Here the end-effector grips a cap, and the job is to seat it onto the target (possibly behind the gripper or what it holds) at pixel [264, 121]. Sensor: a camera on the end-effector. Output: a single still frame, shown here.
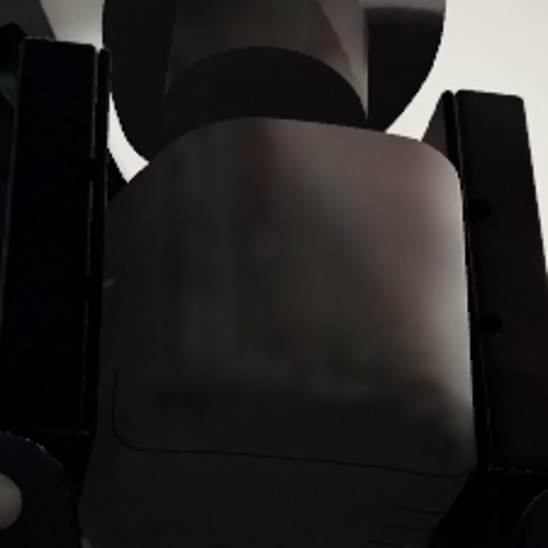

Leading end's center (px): (266, 266)
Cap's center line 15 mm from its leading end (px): (266, 432)
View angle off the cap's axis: 61.8°
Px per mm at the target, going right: 11.3
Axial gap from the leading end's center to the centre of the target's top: 14.1 mm
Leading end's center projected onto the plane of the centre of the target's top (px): (274, 143)
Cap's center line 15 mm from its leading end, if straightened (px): (256, 415)
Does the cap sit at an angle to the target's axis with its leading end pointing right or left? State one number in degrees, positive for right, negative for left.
-3.2
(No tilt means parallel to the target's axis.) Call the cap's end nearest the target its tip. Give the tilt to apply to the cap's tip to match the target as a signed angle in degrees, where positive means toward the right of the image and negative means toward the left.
+3.2°
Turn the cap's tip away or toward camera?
away
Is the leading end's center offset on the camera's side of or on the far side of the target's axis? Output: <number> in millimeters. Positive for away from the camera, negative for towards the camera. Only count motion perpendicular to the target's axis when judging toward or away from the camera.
2.7
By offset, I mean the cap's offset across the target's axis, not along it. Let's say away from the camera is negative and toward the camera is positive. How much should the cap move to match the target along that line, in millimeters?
+2.7 mm
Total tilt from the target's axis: 11.0°
